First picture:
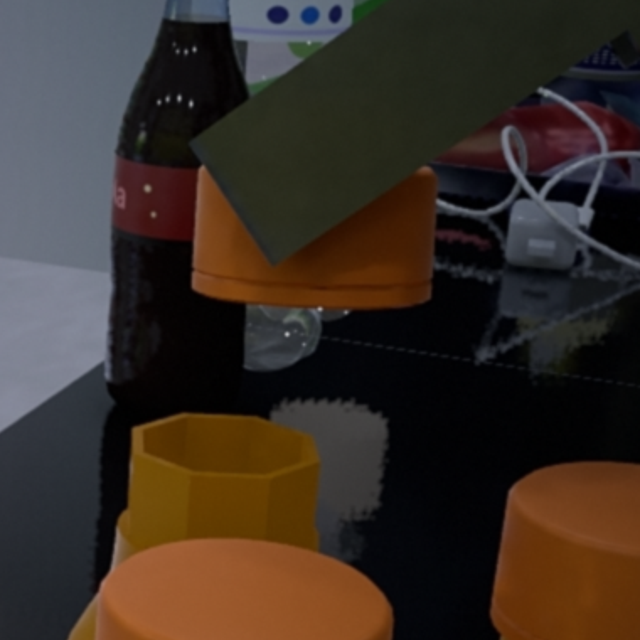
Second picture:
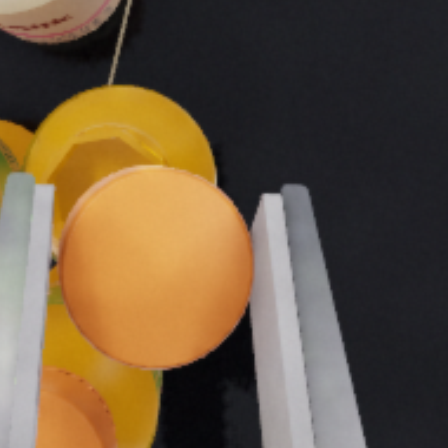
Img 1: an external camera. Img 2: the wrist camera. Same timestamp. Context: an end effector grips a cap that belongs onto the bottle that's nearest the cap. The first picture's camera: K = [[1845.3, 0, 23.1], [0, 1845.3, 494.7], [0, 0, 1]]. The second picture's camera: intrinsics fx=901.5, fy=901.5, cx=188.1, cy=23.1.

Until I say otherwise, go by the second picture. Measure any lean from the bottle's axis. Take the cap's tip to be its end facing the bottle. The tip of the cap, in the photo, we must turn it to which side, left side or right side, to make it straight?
right

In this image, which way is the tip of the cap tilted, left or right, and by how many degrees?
Left, 8 degrees

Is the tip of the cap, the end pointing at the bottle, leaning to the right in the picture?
No

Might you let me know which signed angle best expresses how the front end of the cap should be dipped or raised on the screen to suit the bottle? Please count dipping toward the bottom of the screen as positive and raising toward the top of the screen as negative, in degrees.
-2°

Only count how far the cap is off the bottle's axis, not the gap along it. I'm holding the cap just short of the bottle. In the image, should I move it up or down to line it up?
up

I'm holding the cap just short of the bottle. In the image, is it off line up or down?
down

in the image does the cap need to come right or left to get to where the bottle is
left
